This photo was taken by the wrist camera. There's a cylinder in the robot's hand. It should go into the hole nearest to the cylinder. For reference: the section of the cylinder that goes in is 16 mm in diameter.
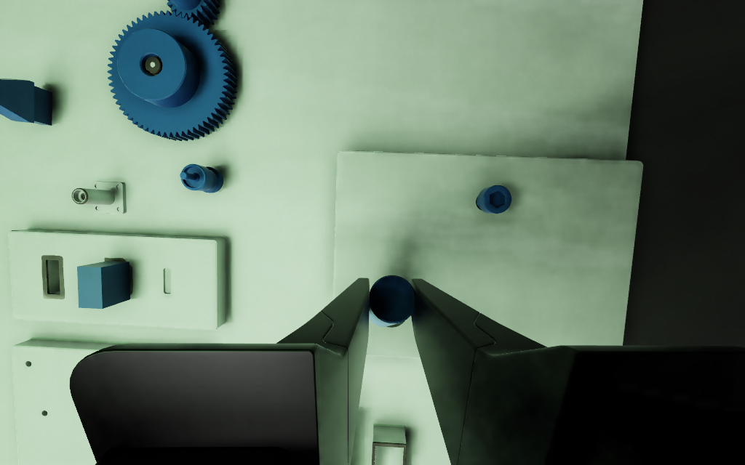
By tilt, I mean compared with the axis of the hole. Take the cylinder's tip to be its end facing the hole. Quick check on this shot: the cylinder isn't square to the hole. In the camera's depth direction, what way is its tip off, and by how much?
Away from the camera, 24°

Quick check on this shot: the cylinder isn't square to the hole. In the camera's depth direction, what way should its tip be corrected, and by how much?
Toward the camera, 24°

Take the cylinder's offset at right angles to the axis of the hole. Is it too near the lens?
Yes

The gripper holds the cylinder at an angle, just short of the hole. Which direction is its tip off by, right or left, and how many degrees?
Left, 5 degrees

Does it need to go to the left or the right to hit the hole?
right
